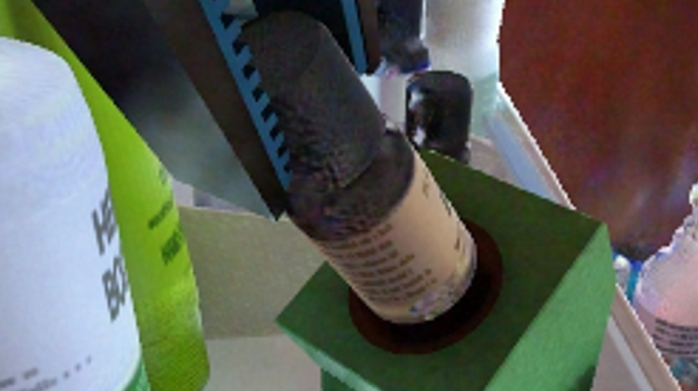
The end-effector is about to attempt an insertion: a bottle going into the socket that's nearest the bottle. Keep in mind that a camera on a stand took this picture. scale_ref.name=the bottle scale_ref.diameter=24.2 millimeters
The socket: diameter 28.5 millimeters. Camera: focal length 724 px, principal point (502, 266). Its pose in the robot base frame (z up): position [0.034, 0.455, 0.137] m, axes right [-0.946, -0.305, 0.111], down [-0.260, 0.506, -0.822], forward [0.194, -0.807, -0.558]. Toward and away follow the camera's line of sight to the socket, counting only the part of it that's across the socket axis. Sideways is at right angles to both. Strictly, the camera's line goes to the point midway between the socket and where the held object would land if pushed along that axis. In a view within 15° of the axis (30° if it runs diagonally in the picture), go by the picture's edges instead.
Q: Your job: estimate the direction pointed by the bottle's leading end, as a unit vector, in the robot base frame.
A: [-0.25, -0.49, -0.84]
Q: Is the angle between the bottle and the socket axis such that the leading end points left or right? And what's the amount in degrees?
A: 3.8° right
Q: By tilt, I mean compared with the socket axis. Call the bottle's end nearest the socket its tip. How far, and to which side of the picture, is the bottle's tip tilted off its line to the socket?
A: 3.8° to the right
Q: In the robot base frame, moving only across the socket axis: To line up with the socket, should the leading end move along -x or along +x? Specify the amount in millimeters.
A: 0.4 mm +x
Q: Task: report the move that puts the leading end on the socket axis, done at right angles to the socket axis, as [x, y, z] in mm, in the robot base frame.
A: [0.4, 0.2, -0.2]
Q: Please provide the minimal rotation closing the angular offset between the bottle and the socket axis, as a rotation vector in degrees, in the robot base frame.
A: [2, -3, 1]
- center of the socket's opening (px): (424, 281)
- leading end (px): (421, 272)
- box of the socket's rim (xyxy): [358, 223, 492, 344]
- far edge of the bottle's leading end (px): (397, 234)
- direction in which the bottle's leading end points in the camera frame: [0.29, 0.50, 0.81]
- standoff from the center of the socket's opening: 3.1 mm
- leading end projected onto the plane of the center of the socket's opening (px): (426, 280)
